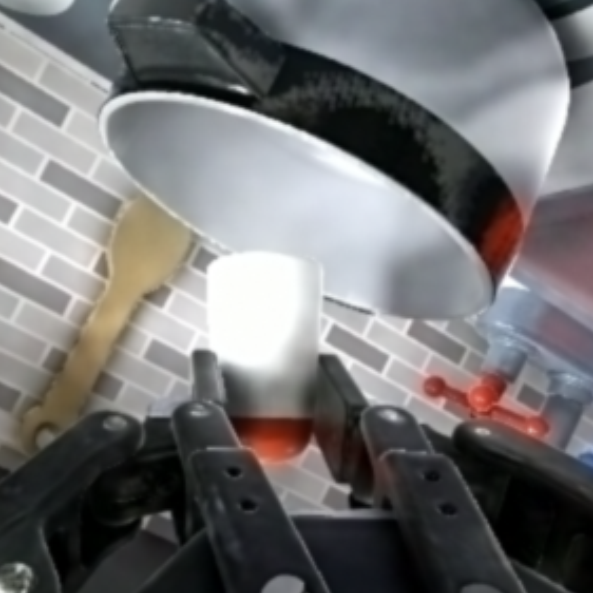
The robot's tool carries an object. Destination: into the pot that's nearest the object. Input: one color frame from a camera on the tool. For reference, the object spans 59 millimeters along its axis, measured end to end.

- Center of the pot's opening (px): x=279, y=228
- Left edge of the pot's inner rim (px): x=108, y=143
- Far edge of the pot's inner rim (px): x=260, y=267
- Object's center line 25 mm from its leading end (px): x=263, y=347
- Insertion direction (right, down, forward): [0.46, -0.89, 0.04]
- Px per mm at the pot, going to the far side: 1.0
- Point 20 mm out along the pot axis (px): x=249, y=286
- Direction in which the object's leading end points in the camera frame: [0.03, -0.99, 0.11]
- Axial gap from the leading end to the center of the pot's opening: 12.6 mm
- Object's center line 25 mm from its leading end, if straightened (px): x=226, y=338
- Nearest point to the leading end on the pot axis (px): x=261, y=264
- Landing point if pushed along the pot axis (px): x=283, y=228

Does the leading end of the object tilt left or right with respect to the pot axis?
Left

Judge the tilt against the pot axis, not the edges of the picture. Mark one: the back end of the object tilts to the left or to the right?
right

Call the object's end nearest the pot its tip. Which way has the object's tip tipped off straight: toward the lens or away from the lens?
Away from the lens, by 3°.

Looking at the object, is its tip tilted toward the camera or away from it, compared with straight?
away

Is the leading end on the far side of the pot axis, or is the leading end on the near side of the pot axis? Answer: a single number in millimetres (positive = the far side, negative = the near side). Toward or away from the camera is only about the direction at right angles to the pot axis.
-1.3
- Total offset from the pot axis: 1.6 mm
